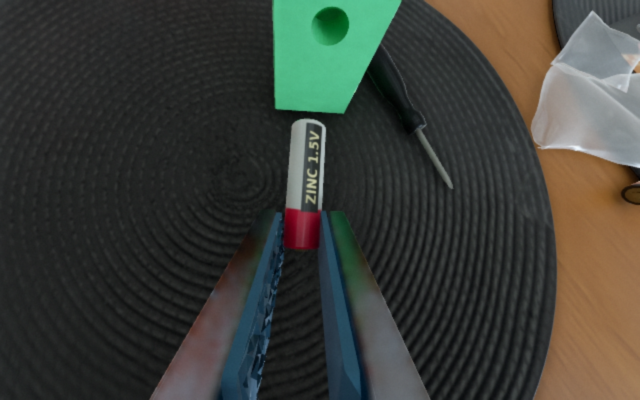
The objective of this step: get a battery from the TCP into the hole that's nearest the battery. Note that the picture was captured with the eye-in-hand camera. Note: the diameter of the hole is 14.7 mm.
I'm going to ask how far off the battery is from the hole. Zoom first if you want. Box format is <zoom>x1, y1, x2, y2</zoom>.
<zoom>110, 10, 420, 320</zoom>
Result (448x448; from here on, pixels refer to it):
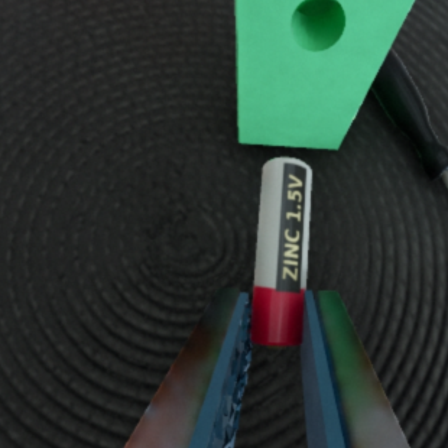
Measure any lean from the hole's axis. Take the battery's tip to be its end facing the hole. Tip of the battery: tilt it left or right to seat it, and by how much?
Left by 7°
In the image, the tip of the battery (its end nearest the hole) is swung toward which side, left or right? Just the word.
right
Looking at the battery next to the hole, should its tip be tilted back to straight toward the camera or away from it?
Its tip should be tilted back away from the camera.
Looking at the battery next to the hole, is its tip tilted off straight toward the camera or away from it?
Its tip is tilted off toward the camera.
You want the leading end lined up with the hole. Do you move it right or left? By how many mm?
right, 11.3 mm
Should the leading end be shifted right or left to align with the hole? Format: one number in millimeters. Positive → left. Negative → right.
-11.3
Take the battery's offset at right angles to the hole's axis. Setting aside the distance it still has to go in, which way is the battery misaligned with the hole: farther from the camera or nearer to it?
Farther
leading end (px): (287, 168)
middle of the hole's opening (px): (317, 25)
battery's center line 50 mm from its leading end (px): (276, 345)
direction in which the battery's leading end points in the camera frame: [0.05, -0.99, 0.16]
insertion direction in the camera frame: [-0.06, -0.98, 0.19]
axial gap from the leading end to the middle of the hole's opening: 33.5 mm
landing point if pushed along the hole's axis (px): (281, 69)
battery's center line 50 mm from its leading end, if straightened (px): (298, 346)
